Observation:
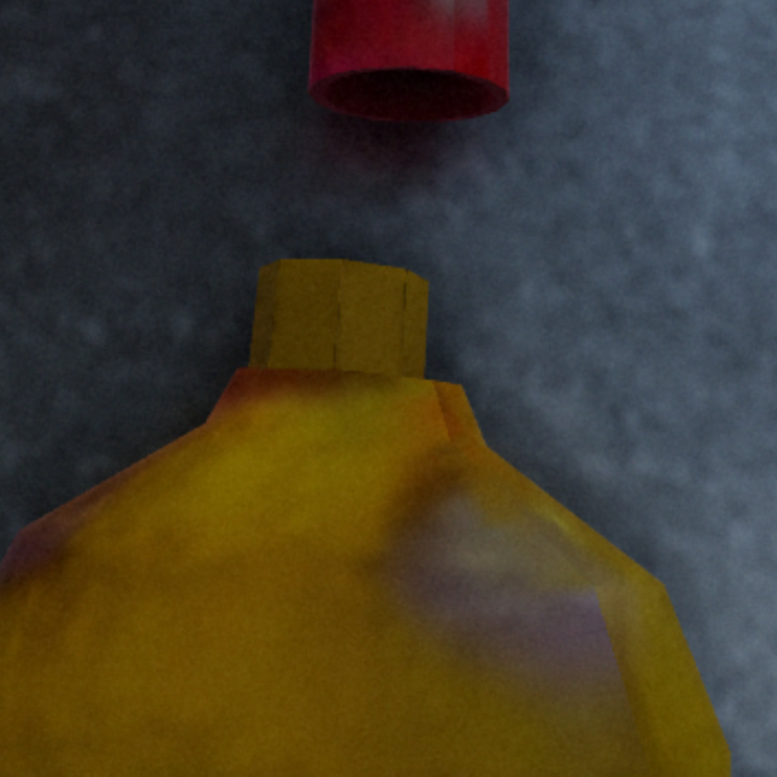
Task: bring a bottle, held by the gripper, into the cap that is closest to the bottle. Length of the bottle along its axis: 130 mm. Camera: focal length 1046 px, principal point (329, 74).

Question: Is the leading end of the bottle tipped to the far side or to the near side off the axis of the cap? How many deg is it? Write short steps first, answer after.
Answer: If it were straight, the bottle would be seen about 83° from end-on
It's seen about 80° from end-on
Its back end leans 83 - 80 = 3° to the near side, so its leading end points to the far side
Answer: Far side, 3°
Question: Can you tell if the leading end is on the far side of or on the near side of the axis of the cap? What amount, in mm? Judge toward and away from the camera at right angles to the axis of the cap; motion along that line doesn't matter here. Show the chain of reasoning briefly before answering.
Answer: Leading end at (343, 274), cap at (408, 95)
Gap along the axis ≈ 18.4 mm
Pushed straight in, it lands at (356, 81)
Its miss has a component of 11.0 px to the near side
Scale that way ≈ 3.04 px/mm
Offset = 11.0 / 3.04 = 3.6 mm
Answer: Near side, 3.6 mm
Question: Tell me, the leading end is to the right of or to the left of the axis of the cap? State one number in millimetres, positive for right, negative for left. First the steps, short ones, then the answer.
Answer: Leading end at (343, 274), cap at (408, 95)
Gap along the axis ≈ 18.4 mm
Pushed straight in, it lands at (356, 81)
Its miss has a component of 52.4 px left
Scale that way ≈ 10.28 px/mm
Offset = 52.4 / 10.28 = 5.1 mm
Answer: -5.1
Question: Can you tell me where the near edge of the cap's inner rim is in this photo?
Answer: (412, 68)
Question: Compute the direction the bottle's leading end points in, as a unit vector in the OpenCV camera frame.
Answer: [0.08, -0.93, 0.35]
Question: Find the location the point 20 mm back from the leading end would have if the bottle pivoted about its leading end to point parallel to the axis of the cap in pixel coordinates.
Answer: (327, 513)
